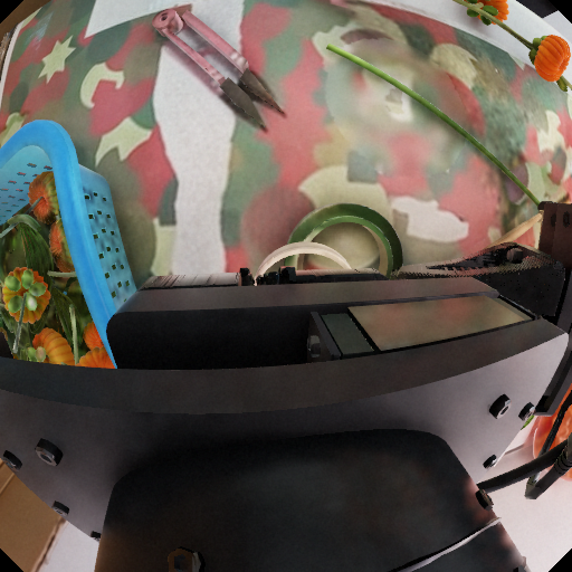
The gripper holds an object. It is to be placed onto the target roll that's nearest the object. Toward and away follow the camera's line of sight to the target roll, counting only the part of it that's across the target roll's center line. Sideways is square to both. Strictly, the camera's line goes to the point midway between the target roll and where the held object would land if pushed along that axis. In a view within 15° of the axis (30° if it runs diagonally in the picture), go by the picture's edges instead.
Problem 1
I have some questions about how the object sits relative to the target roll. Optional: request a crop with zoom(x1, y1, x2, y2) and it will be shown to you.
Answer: zoom(160, 180, 460, 480)
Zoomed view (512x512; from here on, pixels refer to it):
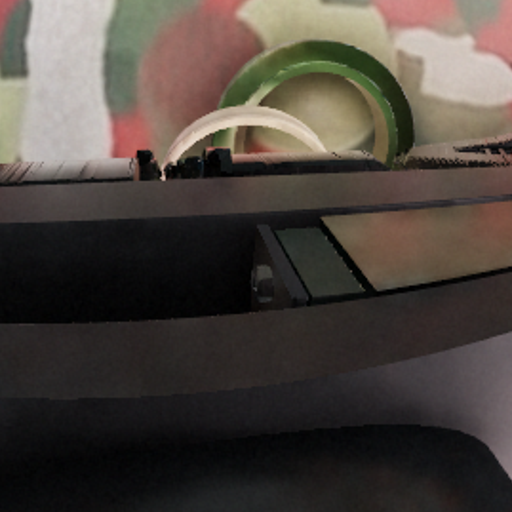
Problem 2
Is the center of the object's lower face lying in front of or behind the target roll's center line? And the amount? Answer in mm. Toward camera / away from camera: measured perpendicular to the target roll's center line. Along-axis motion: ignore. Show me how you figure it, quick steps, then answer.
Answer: Leading end at (247, 192), target roll at (318, 146)
Gap along the axis ≈ 9.0 mm
Pushed straight on, it lands at (245, 181)
Its miss has a component of 1.4 px away from the viewer
Scale that way ≈ 3.22 px/mm
Offset = 1.4 / 3.22 = 0.4 mm
=> 0.4 mm behind
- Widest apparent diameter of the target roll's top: 208 px
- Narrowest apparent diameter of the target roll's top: 199 px
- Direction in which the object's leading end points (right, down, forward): [0.03, -0.39, 0.92]
